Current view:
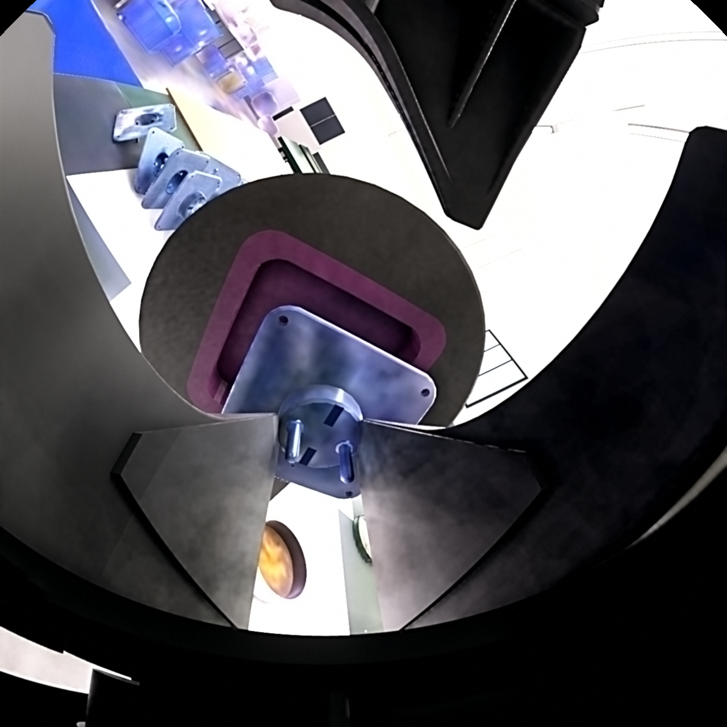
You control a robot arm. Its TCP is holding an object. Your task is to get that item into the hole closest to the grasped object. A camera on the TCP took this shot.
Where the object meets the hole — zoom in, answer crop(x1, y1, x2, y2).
crop(70, 140, 510, 580)
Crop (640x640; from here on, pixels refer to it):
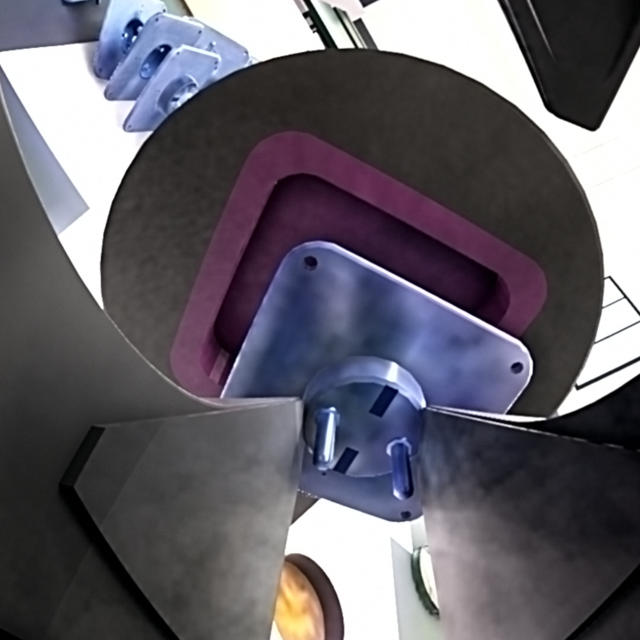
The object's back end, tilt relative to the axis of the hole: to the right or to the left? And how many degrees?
1° right
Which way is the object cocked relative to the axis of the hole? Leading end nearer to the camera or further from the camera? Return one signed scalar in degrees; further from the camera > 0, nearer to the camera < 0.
7
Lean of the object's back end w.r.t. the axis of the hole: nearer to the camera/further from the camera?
nearer
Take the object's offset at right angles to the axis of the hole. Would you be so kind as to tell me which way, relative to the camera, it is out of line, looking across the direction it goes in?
Away from the camera
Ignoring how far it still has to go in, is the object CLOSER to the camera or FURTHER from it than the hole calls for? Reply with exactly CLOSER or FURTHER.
FURTHER
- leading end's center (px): (363, 403)
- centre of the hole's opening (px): (346, 333)
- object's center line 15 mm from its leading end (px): (363, 440)
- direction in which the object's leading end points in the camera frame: [-0.11, -0.41, 0.91]
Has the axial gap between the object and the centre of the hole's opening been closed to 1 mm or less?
no
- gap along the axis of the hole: 16.6 mm
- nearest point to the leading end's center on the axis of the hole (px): (342, 371)
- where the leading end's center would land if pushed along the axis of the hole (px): (364, 364)
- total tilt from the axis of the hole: 7°
